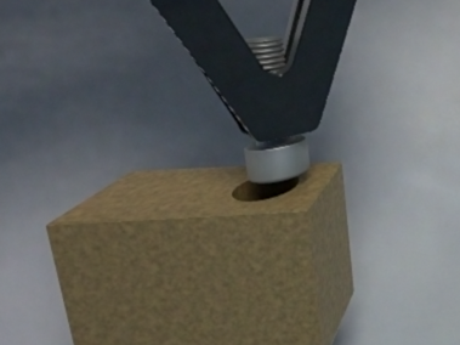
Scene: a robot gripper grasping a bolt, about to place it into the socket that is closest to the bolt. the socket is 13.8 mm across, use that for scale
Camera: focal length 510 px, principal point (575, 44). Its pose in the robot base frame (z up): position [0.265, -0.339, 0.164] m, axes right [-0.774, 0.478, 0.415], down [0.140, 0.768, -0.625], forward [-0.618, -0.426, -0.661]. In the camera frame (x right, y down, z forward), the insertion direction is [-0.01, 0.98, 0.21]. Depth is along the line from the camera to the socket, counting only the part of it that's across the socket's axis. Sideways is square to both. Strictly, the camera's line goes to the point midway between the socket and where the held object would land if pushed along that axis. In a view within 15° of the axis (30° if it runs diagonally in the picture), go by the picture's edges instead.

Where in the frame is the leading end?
(280, 174)
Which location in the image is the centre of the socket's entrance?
(266, 186)
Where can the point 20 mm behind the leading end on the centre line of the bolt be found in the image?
(269, 92)
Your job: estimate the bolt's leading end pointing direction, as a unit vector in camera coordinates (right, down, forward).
[0.07, 0.99, 0.09]
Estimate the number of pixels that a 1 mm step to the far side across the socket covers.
1.7
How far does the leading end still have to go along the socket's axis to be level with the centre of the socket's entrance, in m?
0.002 m
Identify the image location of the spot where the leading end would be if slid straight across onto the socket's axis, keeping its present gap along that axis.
(265, 177)
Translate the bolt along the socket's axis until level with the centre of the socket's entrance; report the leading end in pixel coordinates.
(281, 183)
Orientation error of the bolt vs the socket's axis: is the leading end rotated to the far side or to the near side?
Near side
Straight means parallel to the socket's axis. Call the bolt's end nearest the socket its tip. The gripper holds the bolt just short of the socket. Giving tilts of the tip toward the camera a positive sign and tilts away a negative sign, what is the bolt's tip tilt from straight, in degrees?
+8°
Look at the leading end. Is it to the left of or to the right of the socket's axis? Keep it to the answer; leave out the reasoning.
Right
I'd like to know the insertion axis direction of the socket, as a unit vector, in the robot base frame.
[0.01, 0.65, -0.76]
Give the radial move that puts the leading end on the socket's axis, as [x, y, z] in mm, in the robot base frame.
[3.0, -0.2, -0.1]
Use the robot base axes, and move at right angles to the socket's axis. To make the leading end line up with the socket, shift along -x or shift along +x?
+x
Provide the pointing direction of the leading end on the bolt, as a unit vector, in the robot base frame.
[0.03, 0.76, -0.65]
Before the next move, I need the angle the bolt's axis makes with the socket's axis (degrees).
8
